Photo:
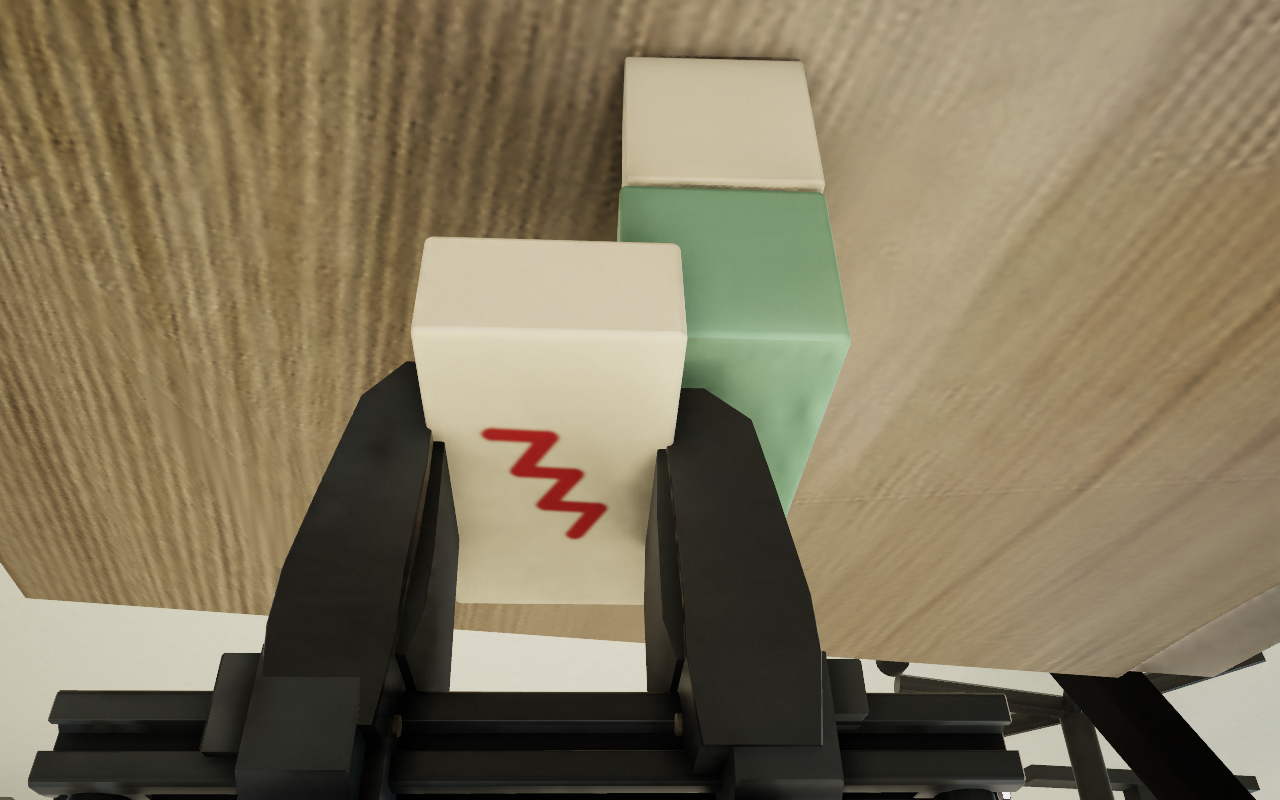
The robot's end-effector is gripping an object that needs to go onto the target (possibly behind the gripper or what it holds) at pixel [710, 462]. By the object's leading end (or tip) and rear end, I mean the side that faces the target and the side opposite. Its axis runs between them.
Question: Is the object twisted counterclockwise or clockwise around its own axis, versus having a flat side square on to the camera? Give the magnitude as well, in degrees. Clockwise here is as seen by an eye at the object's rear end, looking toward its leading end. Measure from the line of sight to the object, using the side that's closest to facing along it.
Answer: counterclockwise, 1°

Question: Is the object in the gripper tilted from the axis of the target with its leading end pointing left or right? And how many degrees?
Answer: left, 1°

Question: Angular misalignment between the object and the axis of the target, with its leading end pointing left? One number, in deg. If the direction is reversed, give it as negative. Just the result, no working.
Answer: 1

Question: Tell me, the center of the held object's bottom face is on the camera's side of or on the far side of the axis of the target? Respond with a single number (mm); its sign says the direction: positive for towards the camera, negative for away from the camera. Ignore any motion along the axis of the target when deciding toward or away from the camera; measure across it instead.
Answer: 20

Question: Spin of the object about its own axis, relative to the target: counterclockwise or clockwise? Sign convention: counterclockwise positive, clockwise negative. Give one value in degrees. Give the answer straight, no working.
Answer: 0

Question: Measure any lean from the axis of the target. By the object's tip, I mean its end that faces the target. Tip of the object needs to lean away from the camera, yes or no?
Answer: No

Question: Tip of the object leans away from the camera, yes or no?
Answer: Yes
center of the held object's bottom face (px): [556, 403]
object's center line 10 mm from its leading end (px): [554, 463]
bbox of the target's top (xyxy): [604, 335, 856, 553]
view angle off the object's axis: 51°
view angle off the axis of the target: 59°
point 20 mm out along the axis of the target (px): [718, 582]
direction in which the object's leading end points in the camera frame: [-0.03, -0.78, 0.63]
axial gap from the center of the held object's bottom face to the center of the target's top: 2 mm
